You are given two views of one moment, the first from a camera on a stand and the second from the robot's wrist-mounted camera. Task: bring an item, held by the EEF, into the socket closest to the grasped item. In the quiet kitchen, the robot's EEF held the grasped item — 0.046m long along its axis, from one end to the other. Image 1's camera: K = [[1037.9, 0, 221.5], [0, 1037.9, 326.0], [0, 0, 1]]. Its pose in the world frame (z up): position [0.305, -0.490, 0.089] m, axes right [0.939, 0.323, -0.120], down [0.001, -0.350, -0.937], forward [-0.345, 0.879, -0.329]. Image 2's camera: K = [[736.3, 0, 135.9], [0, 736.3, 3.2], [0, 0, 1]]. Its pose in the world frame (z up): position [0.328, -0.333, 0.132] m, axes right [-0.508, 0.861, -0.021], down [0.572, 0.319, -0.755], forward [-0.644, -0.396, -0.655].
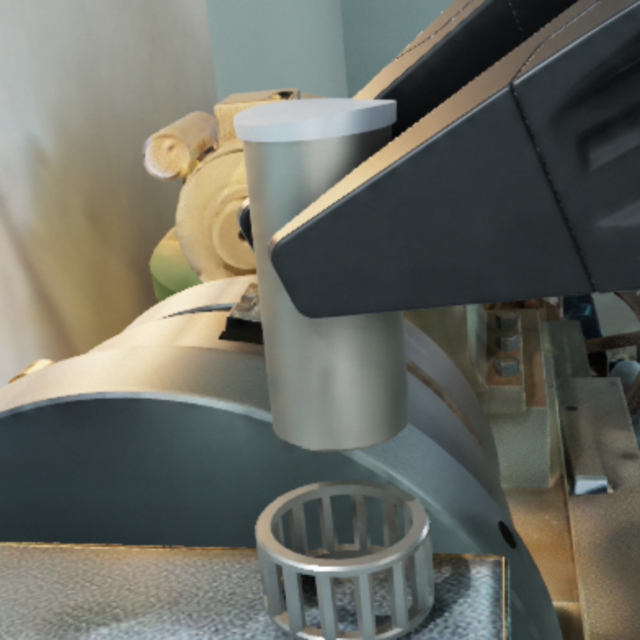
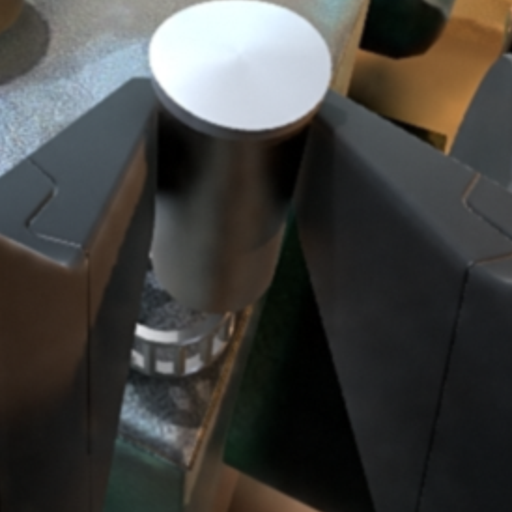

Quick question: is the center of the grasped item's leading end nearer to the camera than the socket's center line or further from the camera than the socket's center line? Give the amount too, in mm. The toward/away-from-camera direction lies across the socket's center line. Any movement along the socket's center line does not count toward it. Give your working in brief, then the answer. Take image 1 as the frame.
Image 1: bottom at (340, 423), socket at (340, 520)
Image 2: bottom at (212, 255), socket at (167, 273)
Let g be the gap along the axis, d the offset away from image 1's camera, and s the offset to the right in image 1
s ≈ 1.3 mm
In image 1 it looks 13.7 mm out along the axis: 0.86 g + 0.51 d = 13.7
In image 2 it looks 7.2 mm across the axis (right is positive): 0.98 d - 0.22 s = 7.2
Solving: g = 11.4 mm, d = 7.6 mm
Answer: further, 7.6 mm

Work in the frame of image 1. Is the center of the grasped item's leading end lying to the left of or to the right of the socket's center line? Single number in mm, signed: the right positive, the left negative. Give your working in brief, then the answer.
Bottom at (340, 423), socket at (340, 520)
Gap along the axis ≈ 11.5 mm
Pushed straight in, it lands at (347, 493)
Its miss has a component of 8.7 px to the right
Scale that way ≈ 6.89 px/mm
Offset = 8.7 / 6.89 = 1.3 mm
Answer: 1.3

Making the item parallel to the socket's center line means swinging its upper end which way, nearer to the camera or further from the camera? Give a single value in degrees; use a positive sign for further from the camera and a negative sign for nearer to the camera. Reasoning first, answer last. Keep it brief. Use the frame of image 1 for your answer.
Bottom at (340, 423)
30 mm back along its center line: (323, 222)
If it were straight, that would be at (322, 224)
The difference has a component of 1.3 px further from the camera
At about 1.81 px/mm, that's 1.3 / 1.81 = 0.7 mm
Its upper end leans asin(0.7 / 30) = 1° that way, so its bottom points nearer to the camera
Answer: -1

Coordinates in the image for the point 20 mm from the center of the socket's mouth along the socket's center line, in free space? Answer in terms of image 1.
(328, 391)

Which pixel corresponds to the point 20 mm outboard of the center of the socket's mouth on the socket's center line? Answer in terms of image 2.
(168, 207)

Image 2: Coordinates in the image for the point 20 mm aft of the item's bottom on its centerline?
(222, 182)

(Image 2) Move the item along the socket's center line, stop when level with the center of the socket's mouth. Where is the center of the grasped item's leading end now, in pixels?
(209, 291)

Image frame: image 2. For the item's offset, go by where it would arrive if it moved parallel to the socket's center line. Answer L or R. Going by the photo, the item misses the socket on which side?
R

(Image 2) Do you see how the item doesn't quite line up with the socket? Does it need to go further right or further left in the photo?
It needs to go further left.
